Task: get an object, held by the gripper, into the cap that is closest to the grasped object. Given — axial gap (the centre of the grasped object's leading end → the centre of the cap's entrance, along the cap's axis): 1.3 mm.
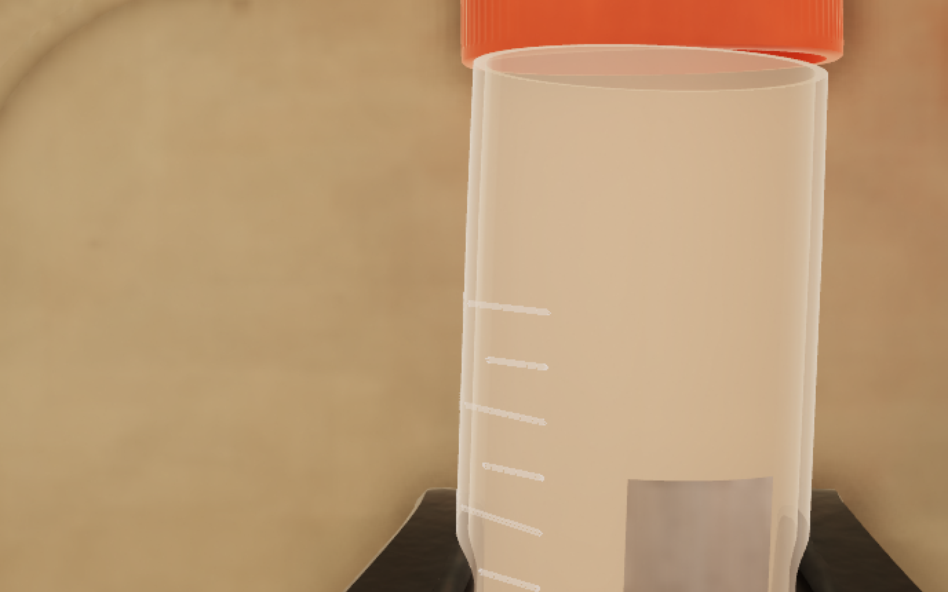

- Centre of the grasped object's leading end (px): (649, 70)
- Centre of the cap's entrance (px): (650, 63)
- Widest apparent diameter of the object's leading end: 352 px
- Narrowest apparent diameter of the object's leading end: 46 px
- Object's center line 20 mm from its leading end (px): (639, 306)
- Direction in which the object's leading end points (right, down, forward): [0.04, -1.00, 0.03]
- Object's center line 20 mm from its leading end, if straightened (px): (652, 305)
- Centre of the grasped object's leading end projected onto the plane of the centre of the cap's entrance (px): (649, 55)
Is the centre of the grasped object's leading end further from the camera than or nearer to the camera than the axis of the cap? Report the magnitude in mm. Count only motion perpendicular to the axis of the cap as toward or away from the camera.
10.1 mm nearer
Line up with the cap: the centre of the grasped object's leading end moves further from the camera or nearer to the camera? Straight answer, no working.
Further
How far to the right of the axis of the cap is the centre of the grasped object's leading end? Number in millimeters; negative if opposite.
-0.1
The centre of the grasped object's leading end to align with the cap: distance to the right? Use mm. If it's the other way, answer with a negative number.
0.1
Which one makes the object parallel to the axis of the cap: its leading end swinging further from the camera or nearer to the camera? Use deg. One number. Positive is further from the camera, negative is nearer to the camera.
-4
